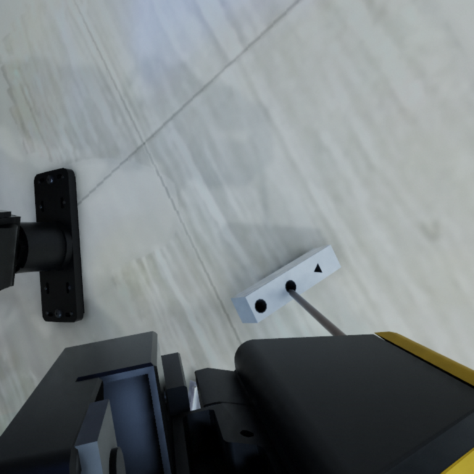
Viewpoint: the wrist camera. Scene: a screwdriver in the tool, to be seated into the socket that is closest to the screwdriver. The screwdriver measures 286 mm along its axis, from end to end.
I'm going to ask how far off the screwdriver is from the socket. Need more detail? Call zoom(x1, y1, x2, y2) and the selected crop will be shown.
zoom(260, 230, 360, 330)
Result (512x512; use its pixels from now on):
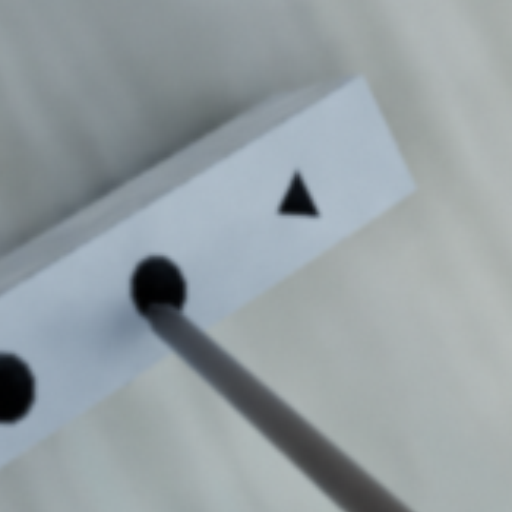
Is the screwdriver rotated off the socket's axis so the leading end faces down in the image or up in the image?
Up
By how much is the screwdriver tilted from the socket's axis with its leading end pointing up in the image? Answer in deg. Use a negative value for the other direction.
13.1
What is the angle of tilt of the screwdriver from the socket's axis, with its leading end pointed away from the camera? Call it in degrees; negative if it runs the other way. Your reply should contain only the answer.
23.4
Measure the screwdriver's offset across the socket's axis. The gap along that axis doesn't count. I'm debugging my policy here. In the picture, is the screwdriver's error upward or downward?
Downward
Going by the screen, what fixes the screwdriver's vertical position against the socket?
Bring it higher
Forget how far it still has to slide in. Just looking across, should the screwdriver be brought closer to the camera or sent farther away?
farther away
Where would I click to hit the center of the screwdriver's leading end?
(151, 308)
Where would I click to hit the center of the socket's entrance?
(158, 289)
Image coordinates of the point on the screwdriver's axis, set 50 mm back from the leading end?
(241, 388)
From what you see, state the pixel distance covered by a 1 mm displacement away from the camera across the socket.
5.4
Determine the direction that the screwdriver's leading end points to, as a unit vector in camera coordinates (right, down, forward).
[-0.10, -0.07, 0.99]
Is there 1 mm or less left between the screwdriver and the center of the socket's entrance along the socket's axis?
Yes
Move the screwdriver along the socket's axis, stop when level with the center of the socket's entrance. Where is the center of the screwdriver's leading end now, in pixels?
(150, 308)
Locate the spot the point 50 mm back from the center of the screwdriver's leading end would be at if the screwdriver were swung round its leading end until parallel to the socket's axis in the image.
(371, 281)
